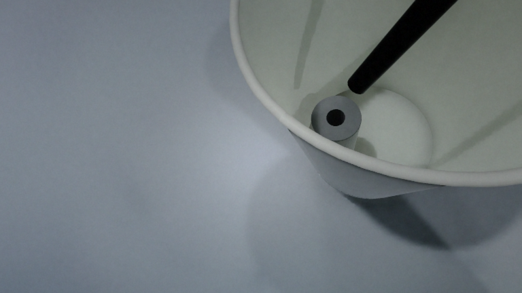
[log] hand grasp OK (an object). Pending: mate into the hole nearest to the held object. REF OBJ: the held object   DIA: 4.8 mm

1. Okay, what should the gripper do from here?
Tilt the object's upper end 25° left and 11° towards the camera, pivoting on its bottom. Shift the object 4.8 mm left and 3.3 mm away from the camera. Then slide it straight in.
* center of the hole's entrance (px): (335, 117)
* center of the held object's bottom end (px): (357, 85)
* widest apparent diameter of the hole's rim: 19 px
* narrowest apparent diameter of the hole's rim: 17 px
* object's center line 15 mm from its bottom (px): (402, 36)
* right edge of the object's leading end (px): (366, 88)
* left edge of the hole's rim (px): (326, 117)
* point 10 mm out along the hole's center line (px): (335, 105)
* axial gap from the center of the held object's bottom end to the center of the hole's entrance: 28.9 mm
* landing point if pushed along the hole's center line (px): (349, 127)
